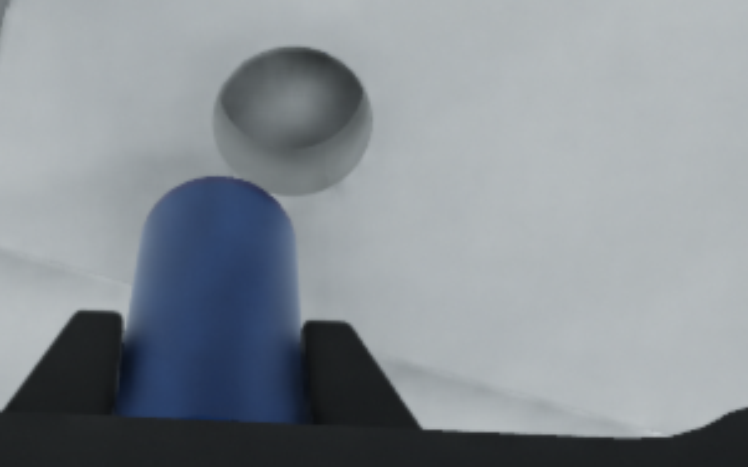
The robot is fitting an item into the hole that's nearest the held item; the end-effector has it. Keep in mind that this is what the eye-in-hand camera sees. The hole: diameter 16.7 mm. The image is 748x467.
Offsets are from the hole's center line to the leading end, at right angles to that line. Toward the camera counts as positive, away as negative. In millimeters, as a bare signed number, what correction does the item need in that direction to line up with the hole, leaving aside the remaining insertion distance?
8.8

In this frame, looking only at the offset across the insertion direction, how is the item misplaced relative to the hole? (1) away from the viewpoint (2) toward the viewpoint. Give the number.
1

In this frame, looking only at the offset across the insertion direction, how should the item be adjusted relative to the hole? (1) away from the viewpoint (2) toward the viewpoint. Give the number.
2

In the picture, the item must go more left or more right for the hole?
More right

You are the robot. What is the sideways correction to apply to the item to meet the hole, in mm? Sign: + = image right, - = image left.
+7.5 mm

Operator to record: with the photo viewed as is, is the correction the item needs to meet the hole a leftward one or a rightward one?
Rightward

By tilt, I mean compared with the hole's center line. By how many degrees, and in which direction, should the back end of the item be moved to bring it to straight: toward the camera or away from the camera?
2°, away from the camera

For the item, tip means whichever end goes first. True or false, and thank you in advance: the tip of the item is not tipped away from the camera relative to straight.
False
